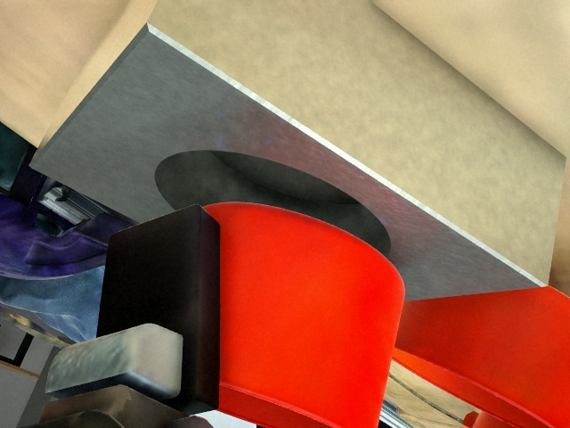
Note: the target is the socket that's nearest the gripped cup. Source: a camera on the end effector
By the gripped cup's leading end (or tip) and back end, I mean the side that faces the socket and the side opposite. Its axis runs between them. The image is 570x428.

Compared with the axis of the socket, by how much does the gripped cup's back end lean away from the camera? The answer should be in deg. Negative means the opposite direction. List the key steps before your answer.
Leading end at [295, 253]
30 mm back along its center line: [252, 384]
If it were straight, that would be at [253, 384]
The difference has a component of 0.0 px farther from the camera
At about 0.69 px/mm, that's 0.0 / 0.69 = 0.0 mm
Its back end leans asin(0.0 / 30) = 0° that way
=> 0
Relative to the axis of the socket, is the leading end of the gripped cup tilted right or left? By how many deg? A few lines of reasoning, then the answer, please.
Leading end at [295, 253]
30 mm back along its center line: [252, 384]
If it were straight, that would be at [253, 384]
The difference has a component of 1.4 px left
At about 4.88 px/mm, that's 1.4 / 4.88 = 0.3 mm
Its back end leans asin(0.3 / 30) = 1° that way, so its leading end points right
=> Right, 1 degree
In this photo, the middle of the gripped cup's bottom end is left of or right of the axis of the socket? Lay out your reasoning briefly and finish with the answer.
Leading end at [295, 253], socket at [270, 218]
Gap along the axis ≈ 3.5 mm
Pushed straight in, it lands at [300, 239]
Its miss has a component of 34.6 px right
Scale that way ≈ 4.52 px/mm
Offset = 34.6 / 4.52 = 7.7 mm
=> Right
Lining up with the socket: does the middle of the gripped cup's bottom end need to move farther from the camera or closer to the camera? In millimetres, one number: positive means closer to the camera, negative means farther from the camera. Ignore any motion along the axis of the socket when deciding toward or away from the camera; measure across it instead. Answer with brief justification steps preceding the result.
Leading end at [295, 253], socket at [270, 218]
Gap along the axis ≈ 3.5 mm
Pushed straight in, it lands at [300, 239]
Its miss has a component of 10.3 px farther from the camera
Scale that way ≈ 1.67 px/mm
Offset = 10.3 / 1.67 = 6.2 mm
=> 6.2
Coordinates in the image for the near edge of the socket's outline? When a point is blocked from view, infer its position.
[284, 164]
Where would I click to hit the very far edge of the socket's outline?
[260, 256]
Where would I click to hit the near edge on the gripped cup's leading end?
[312, 212]
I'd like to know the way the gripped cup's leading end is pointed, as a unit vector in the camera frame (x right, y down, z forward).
[0.30, -0.87, 0.39]
